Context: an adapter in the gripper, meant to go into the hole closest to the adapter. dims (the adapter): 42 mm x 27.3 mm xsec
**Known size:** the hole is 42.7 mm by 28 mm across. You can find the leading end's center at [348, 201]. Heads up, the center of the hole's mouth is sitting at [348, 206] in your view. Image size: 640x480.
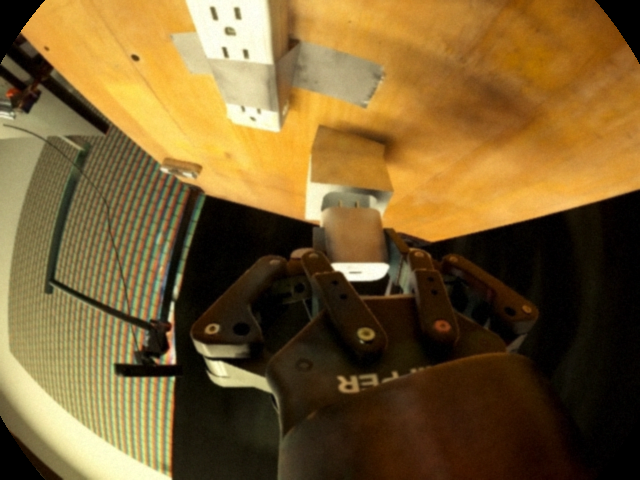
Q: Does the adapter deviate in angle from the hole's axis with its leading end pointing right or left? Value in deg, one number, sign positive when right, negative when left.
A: 0
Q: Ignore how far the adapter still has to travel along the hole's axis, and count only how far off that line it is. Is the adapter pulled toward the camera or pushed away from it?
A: pulled
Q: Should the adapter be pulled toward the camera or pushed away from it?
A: pushed
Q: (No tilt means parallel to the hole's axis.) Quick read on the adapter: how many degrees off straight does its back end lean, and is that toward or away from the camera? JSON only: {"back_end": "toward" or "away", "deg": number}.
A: {"back_end": "away", "deg": 5}
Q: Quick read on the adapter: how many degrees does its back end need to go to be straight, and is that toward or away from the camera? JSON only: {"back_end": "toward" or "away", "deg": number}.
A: {"back_end": "toward", "deg": 5}
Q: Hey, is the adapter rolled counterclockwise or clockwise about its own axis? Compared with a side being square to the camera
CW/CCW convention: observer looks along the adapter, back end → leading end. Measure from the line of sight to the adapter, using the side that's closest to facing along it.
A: clockwise
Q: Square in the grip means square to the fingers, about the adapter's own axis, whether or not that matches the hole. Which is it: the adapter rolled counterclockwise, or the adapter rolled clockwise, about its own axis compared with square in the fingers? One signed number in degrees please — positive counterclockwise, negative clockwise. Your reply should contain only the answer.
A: -1
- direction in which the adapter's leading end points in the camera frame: [-0.02, -0.85, 0.52]
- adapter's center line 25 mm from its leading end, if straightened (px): [350, 227]
